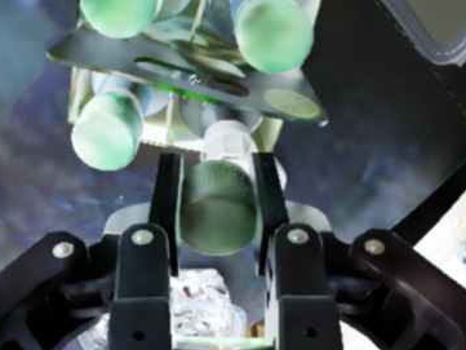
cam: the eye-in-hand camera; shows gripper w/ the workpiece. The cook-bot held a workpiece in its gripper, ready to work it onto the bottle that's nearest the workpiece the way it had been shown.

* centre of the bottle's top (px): (230, 174)
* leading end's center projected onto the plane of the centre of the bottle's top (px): (215, 162)
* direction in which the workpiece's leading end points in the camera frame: [0.00, -0.32, 0.95]
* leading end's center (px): (216, 190)
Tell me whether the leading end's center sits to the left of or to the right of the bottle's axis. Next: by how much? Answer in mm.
5.5 mm left
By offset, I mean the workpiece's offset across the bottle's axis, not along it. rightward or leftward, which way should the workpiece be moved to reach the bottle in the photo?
rightward
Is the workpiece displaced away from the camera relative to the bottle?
No
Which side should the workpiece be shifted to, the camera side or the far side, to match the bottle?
The far side, 5.9 mm.
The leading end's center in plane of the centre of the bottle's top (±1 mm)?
no
